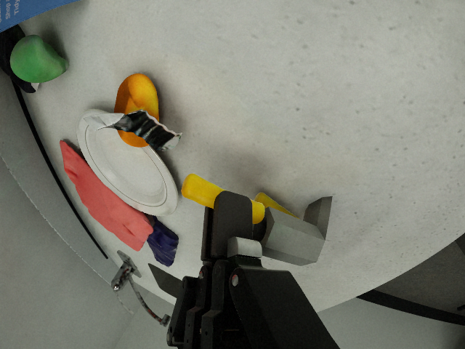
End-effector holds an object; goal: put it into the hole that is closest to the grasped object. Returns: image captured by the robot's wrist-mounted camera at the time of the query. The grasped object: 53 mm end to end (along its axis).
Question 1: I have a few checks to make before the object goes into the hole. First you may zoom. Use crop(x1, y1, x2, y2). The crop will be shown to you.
crop(150, 150, 290, 290)
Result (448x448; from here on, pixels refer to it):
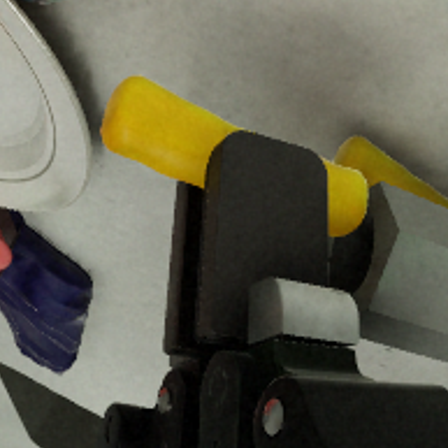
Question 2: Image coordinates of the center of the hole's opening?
x=350, y=253
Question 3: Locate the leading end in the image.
x=356, y=207
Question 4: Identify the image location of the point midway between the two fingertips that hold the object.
x=256, y=164
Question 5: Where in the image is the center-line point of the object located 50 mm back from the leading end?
x=127, y=113
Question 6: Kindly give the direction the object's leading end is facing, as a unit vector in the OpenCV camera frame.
[0.85, 0.39, 0.34]
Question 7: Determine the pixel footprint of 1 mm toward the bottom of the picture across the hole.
5.0
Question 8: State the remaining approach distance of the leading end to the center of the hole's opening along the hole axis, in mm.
1.9 mm
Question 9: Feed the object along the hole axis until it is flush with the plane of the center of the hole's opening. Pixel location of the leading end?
x=364, y=210
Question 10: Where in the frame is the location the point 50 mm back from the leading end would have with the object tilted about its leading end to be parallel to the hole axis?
x=126, y=112
